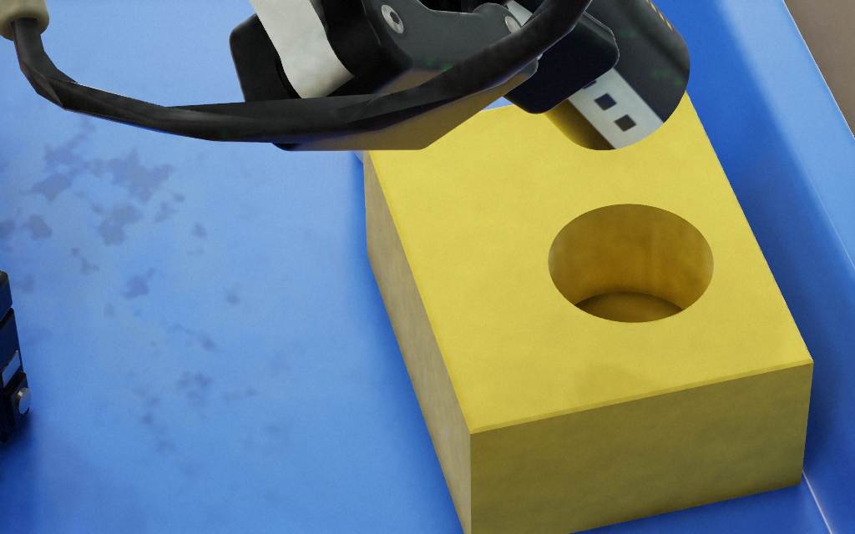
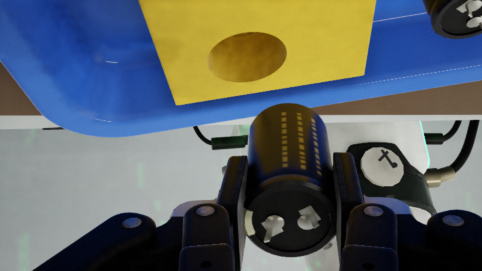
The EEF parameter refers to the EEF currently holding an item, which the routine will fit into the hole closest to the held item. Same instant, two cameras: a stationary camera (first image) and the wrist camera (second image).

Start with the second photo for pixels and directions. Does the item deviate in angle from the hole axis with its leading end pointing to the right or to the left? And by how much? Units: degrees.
Right, 5 degrees
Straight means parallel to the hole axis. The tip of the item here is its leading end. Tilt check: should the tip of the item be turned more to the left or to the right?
left
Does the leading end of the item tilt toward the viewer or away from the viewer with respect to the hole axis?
Away
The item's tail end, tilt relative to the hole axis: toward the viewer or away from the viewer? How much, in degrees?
Toward, 31 degrees
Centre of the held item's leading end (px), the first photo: (621, 84)
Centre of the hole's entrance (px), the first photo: (630, 262)
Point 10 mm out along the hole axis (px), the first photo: (632, 227)
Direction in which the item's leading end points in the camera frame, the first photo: [0.47, 0.42, 0.78]
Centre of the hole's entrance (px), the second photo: (247, 58)
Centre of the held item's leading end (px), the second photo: (287, 136)
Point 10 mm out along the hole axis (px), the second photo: (250, 77)
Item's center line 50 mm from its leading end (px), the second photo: (290, 218)
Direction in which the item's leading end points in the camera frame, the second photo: [0.05, -0.50, 0.86]
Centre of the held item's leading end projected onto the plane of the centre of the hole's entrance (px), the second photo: (271, 54)
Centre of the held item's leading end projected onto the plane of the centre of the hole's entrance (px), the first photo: (616, 227)
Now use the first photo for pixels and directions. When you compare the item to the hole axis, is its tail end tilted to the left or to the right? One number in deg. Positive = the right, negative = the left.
-26
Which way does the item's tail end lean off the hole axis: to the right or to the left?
Left
